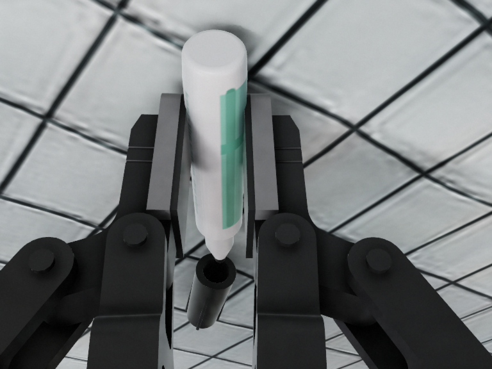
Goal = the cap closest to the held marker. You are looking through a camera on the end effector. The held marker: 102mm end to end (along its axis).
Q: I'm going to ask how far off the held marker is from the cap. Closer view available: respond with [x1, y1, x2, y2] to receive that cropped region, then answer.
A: [170, 210, 270, 310]
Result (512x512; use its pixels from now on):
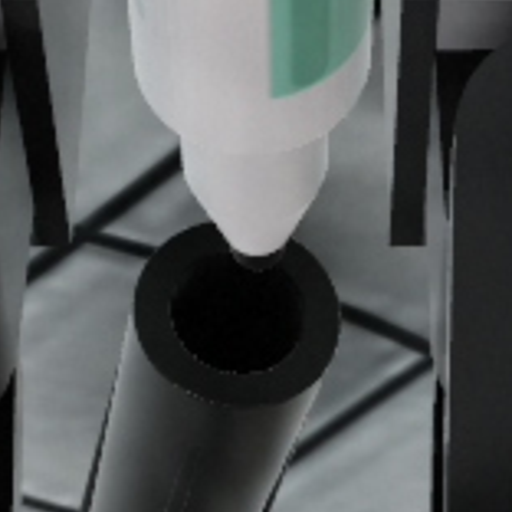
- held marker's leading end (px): (258, 246)
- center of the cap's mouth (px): (238, 310)
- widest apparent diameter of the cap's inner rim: 135 px
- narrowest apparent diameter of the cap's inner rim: 120 px
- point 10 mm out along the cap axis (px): (259, 246)
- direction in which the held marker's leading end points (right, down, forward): [-0.02, 0.56, 0.82]
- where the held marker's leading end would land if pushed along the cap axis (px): (237, 309)
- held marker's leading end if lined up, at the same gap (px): (258, 247)

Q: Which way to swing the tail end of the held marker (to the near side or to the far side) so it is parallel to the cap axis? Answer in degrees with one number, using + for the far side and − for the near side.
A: 4

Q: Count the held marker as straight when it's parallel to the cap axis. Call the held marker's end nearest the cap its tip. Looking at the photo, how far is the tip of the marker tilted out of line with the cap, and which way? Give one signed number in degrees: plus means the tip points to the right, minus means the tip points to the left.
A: 9°

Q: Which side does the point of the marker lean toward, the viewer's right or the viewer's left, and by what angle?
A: The viewer's right, 9°
